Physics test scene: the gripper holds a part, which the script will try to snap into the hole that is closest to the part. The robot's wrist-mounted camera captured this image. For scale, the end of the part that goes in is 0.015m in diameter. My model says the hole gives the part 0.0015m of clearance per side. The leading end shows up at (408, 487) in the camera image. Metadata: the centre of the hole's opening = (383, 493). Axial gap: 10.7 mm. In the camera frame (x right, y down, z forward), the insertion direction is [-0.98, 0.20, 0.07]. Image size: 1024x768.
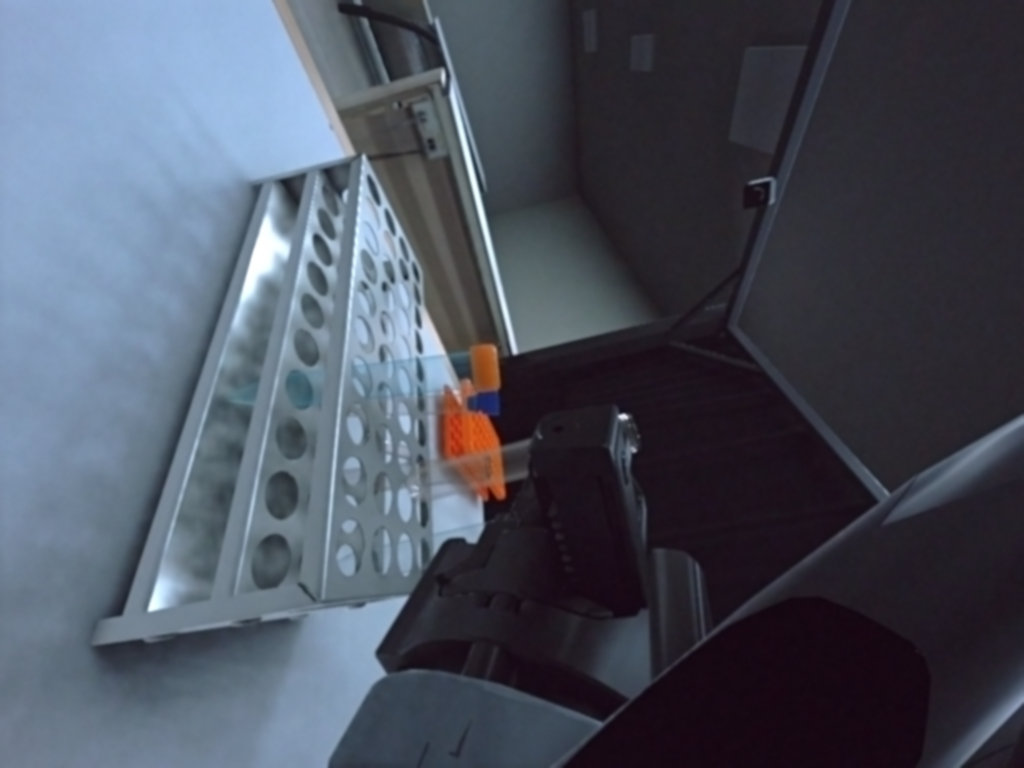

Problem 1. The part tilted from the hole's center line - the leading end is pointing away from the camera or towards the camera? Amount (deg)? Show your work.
If it were straight, the part would be seen about 68° from end-on
It's seen about 63° from end-on
Its back end leans 68 - 63 = 5° towards the camera, so its leading end points away from the camera
Answer: 5° away
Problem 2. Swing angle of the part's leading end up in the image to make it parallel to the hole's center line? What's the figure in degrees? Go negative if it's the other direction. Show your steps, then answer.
Leading end at (408, 487)
50 mm back along its center line: (517, 460)
If it were straight, that would be at (519, 467)
The difference has a component of 6.5 px up in the image
At about 2.4 px/mm, that's 6.5 / 2.4 = 2.7 mm
Its back end leans asin(2.7 / 50) = 3° that way, so its leading end points down in the image
Answer: 3
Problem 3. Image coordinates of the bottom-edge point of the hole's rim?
(385, 515)
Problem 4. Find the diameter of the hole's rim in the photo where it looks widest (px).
43
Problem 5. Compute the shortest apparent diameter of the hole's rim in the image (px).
19
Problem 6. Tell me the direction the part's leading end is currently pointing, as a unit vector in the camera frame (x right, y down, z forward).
[-0.96, 0.27, 0.13]
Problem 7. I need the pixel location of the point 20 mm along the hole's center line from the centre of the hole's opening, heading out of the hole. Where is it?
(427, 485)
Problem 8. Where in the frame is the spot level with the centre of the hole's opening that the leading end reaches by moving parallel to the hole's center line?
(385, 492)
